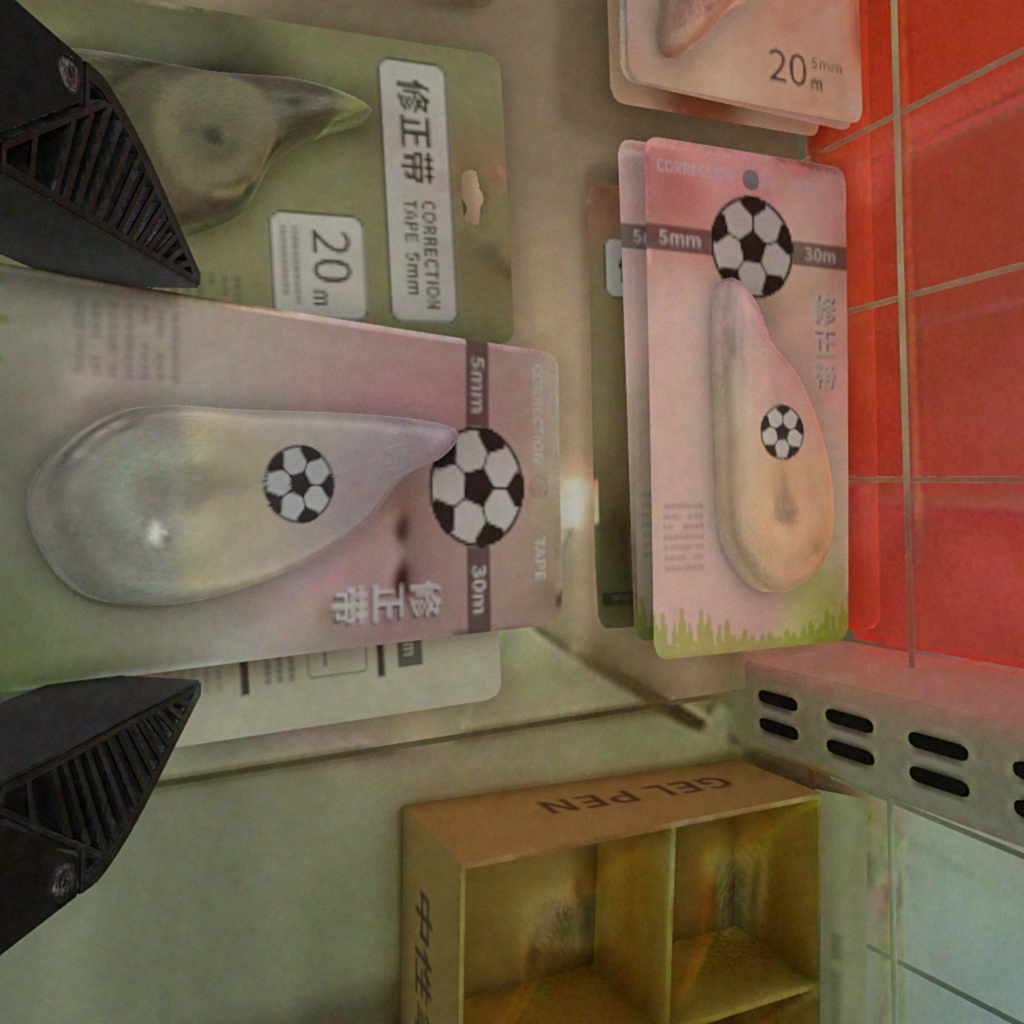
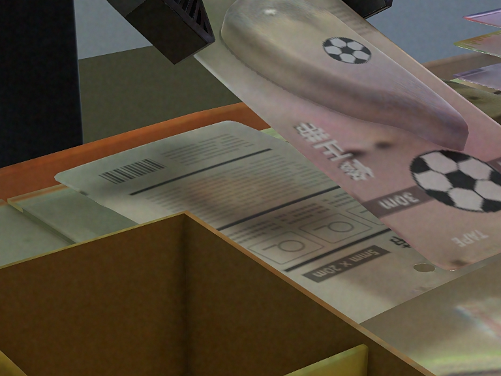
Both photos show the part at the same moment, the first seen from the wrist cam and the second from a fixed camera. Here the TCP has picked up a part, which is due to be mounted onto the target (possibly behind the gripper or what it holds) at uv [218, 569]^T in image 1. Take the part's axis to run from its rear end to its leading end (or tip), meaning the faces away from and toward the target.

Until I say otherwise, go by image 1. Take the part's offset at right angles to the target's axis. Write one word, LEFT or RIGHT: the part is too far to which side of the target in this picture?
RIGHT

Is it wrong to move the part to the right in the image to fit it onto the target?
Yes

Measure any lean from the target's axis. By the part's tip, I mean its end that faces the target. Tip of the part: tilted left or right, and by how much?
Left by 19°

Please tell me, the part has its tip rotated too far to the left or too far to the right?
Too far to the left.

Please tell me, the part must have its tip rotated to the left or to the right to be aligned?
To the right.

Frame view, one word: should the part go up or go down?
down

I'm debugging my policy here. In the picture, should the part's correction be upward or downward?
Downward

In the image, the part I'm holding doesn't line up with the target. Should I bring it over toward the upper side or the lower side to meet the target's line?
lower
